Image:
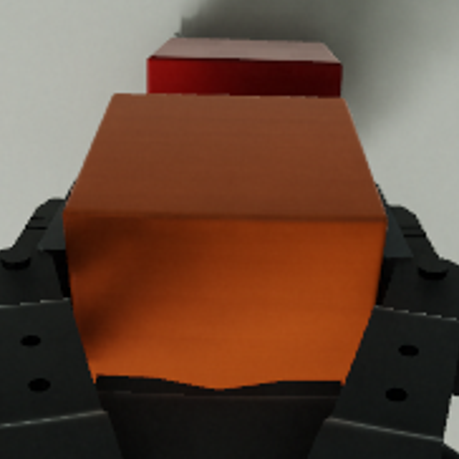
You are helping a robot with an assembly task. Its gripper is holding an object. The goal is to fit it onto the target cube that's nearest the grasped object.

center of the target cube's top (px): [241, 155]
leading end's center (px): [227, 196]
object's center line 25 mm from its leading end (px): [225, 259]
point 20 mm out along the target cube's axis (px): [240, 177]
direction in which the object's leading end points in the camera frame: [0.01, -0.39, 0.92]
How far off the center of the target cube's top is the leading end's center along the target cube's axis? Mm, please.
Hard to tell when looking along the axis: about 9 to 29 mm. A look from the side would settle it.
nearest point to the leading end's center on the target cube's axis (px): [239, 184]
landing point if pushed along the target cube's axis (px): [230, 165]
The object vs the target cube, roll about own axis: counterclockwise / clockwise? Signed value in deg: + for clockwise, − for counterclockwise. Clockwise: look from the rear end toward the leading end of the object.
-0.5
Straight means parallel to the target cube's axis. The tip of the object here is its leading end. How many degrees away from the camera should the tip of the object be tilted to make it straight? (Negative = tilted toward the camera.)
11.3°
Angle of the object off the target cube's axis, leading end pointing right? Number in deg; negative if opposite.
-2.1
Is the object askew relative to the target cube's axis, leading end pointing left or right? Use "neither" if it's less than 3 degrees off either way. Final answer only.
neither
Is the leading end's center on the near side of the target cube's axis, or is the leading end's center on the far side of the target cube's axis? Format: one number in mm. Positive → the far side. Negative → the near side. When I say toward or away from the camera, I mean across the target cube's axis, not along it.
3
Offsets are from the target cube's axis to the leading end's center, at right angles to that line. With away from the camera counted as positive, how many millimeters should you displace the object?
-3 mm
